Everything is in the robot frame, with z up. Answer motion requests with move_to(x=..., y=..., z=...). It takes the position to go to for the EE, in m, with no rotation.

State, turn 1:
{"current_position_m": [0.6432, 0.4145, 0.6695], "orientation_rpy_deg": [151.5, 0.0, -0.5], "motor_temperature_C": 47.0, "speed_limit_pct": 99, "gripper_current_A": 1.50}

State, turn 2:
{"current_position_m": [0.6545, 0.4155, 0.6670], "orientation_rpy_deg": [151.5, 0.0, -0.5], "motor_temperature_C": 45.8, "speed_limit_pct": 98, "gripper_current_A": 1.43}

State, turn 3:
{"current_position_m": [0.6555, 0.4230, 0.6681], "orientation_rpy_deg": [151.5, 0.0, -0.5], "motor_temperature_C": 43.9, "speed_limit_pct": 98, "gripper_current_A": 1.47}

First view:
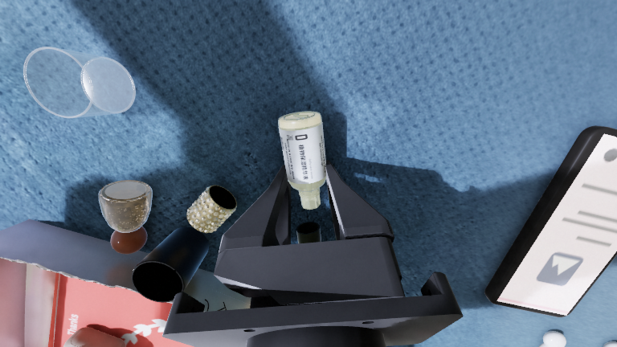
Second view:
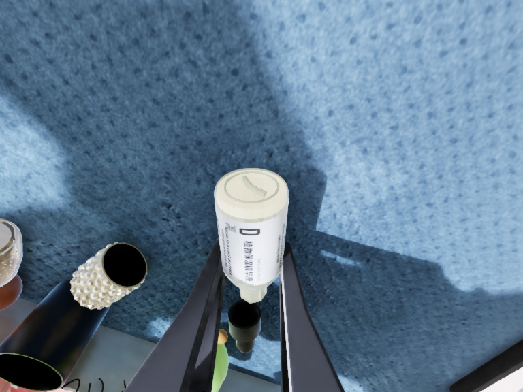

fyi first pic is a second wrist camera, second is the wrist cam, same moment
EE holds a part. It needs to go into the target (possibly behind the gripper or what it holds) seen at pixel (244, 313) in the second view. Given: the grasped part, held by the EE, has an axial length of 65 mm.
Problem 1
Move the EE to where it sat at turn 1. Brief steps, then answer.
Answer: Now at [0.6555, 0.4230, 0.6681]
Move by [-0.0123, -0.0085, 0.0014]
x: 0.6555 - 0.0123 = 0.6432
y: 0.4230 - 0.0085 = 0.4145
z: 0.6681 + 0.0014 = 0.6695
So: move_to(x=0.6432, y=0.4145, z=0.6695)
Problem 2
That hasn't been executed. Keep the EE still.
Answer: move_to(x=0.6555, y=0.4230, z=0.6681)
